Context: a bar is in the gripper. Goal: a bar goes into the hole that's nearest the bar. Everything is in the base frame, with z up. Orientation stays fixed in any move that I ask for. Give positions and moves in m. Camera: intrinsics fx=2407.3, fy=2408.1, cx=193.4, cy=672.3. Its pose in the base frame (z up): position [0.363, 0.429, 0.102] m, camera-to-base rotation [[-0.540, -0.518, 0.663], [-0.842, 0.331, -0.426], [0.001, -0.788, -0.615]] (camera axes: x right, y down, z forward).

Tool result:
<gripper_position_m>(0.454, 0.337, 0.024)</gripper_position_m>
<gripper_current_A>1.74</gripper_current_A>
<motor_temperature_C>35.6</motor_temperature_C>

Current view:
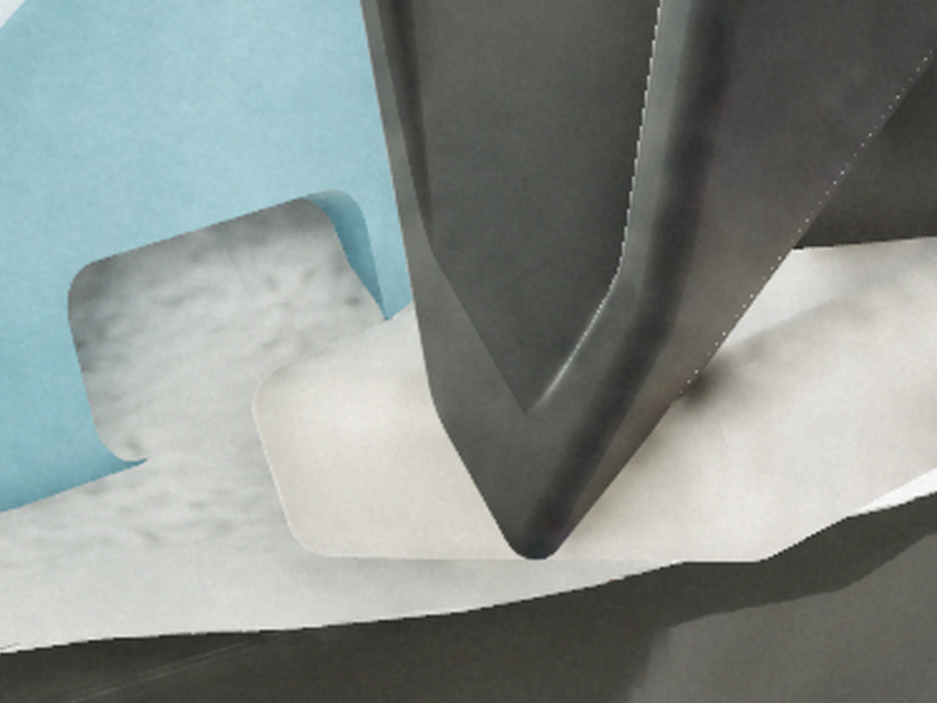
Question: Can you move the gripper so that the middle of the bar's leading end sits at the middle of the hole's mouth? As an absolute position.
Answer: (0.476, 0.336, 0.020)
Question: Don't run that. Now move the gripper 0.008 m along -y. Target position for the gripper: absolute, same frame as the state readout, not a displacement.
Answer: (0.454, 0.329, 0.024)
